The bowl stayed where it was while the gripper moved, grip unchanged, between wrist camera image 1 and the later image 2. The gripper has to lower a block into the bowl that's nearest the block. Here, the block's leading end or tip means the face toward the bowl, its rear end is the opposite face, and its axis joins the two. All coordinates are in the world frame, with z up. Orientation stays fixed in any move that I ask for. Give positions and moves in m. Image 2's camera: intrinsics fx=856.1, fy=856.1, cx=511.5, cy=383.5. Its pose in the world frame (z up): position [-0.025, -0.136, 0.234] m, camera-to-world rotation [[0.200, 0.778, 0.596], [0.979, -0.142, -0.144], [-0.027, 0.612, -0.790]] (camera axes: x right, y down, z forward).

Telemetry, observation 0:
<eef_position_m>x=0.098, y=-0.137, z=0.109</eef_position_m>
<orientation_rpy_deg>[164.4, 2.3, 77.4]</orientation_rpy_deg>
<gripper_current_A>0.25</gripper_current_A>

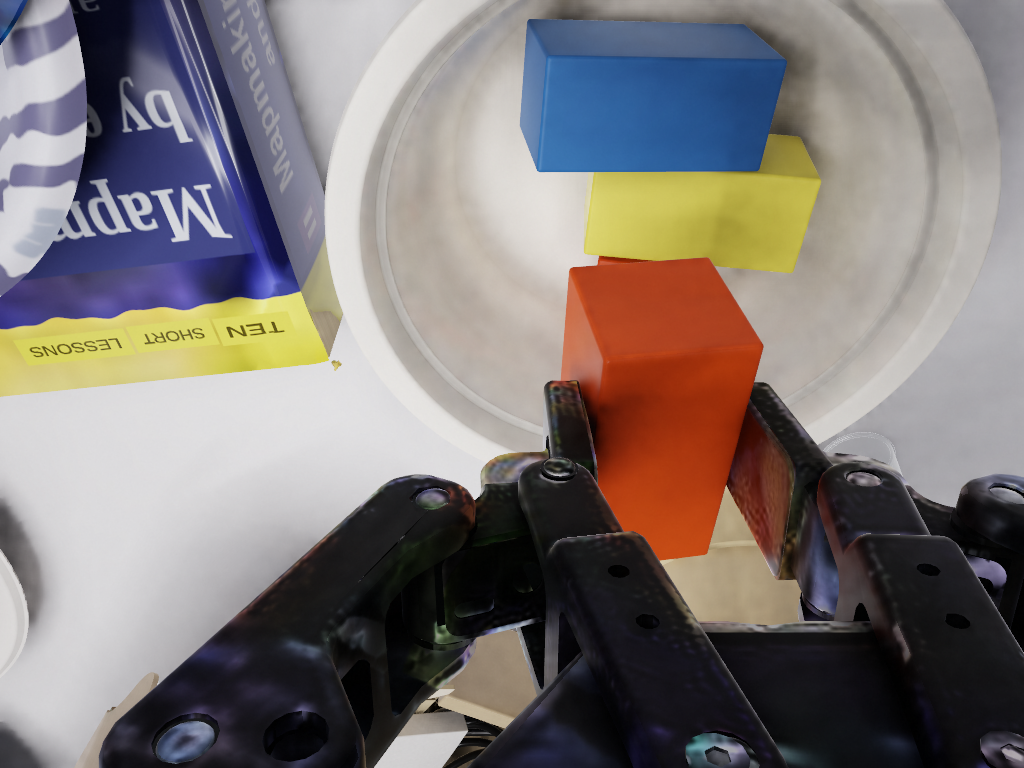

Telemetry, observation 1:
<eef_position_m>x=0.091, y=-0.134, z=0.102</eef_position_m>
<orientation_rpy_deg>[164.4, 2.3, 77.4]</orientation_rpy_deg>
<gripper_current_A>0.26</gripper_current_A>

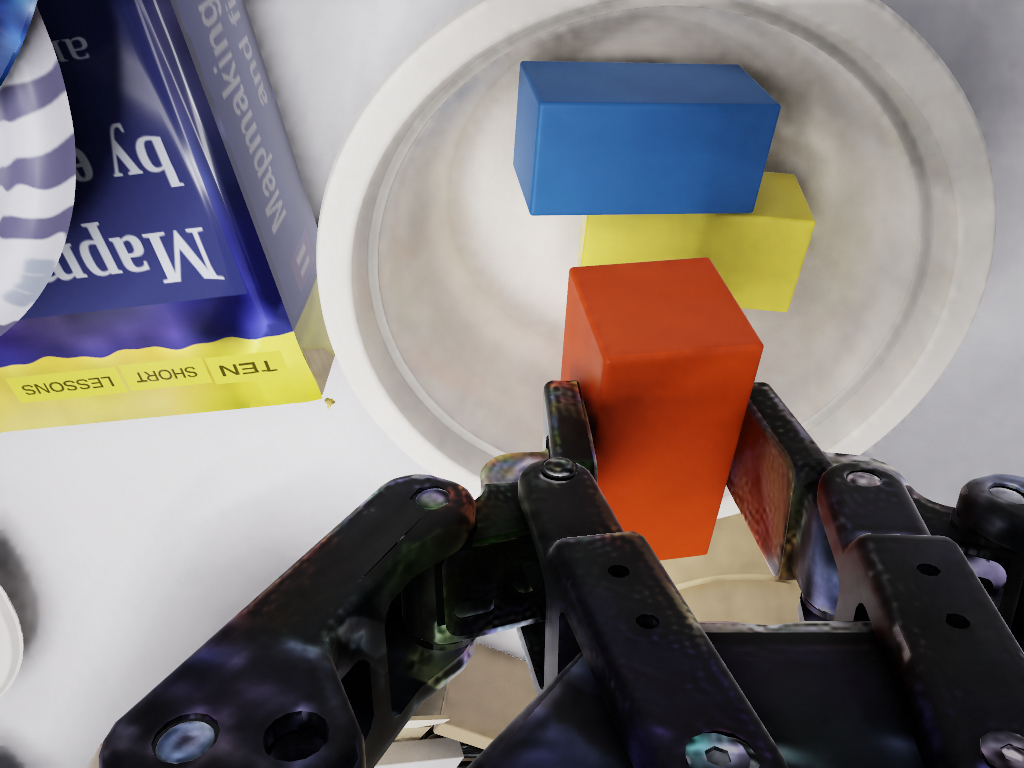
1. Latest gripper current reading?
0.26 A

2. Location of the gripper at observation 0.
x=0.098, y=-0.137, z=0.109

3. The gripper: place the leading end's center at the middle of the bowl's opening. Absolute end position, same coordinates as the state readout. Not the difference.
x=0.089, y=-0.126, z=0.078

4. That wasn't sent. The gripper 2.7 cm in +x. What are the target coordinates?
x=0.118, y=-0.134, z=0.102
